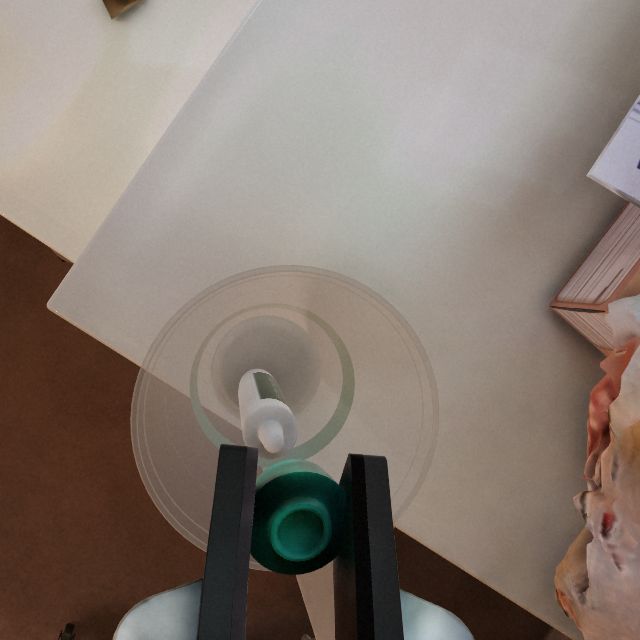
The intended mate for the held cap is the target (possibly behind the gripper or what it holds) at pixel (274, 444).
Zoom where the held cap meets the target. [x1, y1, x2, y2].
[200, 390, 410, 600]
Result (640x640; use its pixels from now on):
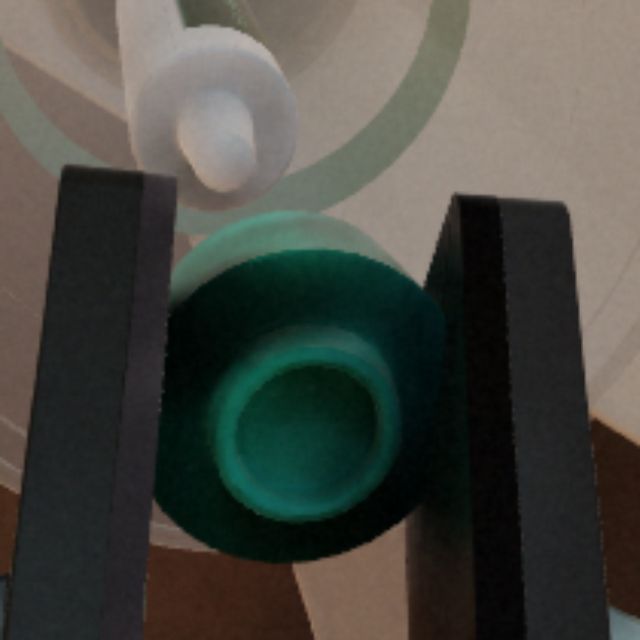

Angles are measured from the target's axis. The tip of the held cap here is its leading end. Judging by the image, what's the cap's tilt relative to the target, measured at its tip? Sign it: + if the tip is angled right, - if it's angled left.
2°

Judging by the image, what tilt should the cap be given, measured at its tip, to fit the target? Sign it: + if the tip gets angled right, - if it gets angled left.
-2°

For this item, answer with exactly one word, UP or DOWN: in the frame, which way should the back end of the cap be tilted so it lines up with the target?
DOWN

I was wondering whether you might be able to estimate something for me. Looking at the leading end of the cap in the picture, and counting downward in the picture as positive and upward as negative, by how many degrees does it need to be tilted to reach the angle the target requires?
-7°

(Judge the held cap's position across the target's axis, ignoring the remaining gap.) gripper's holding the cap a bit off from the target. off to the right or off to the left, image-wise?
to the left

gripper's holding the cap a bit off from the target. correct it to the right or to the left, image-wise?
to the right

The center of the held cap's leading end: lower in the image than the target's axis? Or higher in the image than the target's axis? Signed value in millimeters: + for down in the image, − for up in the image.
-3.8

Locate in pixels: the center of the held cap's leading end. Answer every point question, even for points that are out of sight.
(278, 334)

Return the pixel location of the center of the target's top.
(226, 165)

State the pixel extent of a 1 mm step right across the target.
10.2

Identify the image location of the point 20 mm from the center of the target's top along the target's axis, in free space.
(243, 220)

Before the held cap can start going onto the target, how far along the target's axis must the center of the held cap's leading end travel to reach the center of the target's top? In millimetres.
Unclear when looking along the axis: about 58 to 79 mm. A look from the side would settle it.

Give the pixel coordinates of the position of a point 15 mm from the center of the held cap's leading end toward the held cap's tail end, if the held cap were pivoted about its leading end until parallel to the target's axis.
(303, 414)

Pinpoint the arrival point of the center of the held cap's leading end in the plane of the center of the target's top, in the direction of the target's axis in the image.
(214, 127)
